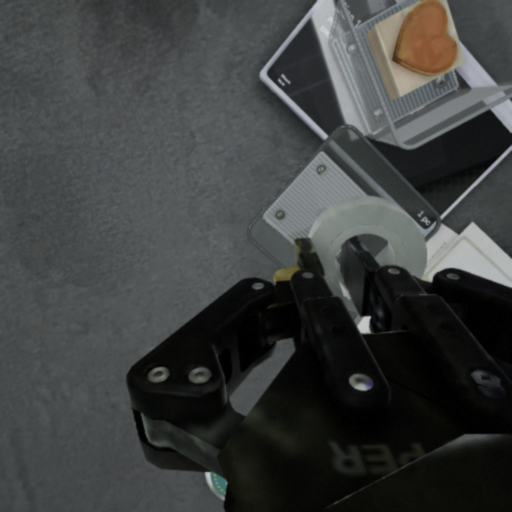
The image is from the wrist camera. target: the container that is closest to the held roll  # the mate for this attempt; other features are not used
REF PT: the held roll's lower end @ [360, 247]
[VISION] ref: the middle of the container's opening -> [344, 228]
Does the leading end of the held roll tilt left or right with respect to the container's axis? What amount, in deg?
right, 11 degrees

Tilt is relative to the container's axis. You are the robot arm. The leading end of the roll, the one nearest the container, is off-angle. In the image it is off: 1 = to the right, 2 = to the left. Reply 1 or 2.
1

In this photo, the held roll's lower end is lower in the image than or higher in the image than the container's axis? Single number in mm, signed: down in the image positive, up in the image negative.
-1.0

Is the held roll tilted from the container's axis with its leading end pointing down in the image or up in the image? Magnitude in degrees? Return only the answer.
up, 6 degrees

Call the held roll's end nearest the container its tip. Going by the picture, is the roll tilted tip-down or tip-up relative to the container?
tip-up

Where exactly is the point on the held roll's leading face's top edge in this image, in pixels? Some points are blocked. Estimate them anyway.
[365, 195]

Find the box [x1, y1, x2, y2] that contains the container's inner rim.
[245, 122, 443, 319]

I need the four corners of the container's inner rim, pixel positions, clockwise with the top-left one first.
[346, 122], [443, 222], [343, 319], [245, 233]

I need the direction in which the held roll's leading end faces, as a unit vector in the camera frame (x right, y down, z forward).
[0.15, -0.36, 0.92]

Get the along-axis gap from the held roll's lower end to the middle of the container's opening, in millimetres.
60.6 mm

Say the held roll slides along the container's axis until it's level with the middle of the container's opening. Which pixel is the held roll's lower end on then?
[331, 226]
